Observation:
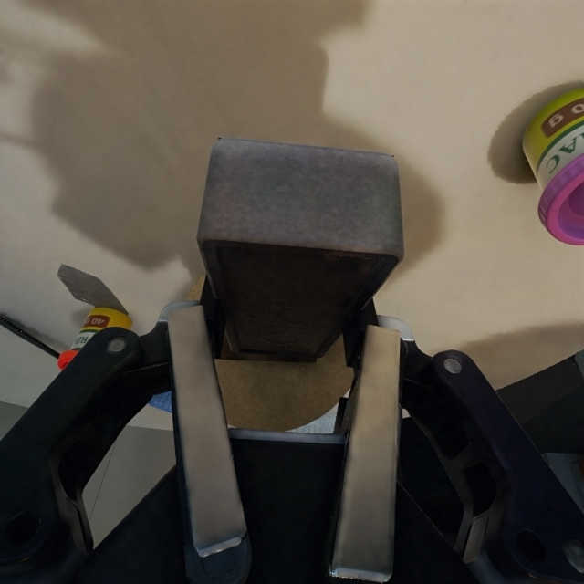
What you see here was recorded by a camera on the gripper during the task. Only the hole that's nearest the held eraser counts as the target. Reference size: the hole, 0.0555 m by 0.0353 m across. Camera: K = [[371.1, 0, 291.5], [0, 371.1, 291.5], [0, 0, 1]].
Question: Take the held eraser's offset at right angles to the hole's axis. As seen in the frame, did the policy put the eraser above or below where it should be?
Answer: Below
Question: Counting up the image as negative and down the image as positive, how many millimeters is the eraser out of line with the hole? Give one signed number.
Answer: +1.2 mm
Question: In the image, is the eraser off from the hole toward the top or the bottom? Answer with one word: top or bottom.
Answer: bottom
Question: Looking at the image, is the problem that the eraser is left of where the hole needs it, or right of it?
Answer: It's right of it.
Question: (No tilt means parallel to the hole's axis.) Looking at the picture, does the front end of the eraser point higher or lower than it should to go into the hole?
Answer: lower
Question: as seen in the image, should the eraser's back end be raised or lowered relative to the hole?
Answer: it should be lowered.
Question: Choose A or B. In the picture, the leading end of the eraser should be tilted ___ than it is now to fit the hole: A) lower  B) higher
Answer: B
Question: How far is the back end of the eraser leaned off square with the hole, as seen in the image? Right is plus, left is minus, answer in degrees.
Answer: 10°
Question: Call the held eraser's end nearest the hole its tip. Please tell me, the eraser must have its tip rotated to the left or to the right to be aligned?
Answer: To the right.
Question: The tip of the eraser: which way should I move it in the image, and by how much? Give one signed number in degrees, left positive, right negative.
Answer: -10°
